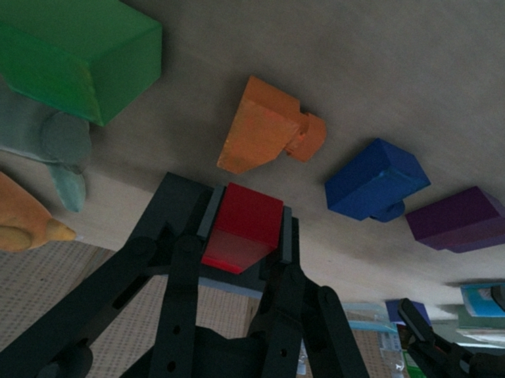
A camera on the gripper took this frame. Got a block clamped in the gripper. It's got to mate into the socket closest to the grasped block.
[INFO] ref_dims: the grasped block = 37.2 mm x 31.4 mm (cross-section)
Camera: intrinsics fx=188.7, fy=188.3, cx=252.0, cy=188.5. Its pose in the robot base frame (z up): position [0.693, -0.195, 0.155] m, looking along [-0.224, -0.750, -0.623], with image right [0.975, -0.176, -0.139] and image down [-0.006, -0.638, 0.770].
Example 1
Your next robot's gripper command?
Swing the block's rear end 6 degrees to the right and 3 degrees toward the top of the picture, pivoting on its leading end. Roll it 3 degrees anticlockwise, as seen from its rear end. Shift the block 2.2 mm to the right and 1.0 mm toward the top of the picture. Then guide it straight in.
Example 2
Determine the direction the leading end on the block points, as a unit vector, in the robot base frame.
[-0.47, -0.88, -0.06]
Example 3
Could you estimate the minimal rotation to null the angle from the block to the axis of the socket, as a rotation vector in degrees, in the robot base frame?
[-3, 2, -5]
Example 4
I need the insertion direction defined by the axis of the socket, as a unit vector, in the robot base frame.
[-0.55, -0.84, 0.00]
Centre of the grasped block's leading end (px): (224, 252)
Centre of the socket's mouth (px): (226, 252)
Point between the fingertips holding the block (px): (249, 209)
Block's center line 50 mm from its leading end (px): (236, 236)
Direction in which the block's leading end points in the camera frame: [-0.29, 0.52, 0.80]
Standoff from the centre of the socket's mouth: 2.5 mm
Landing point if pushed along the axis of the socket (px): (223, 253)
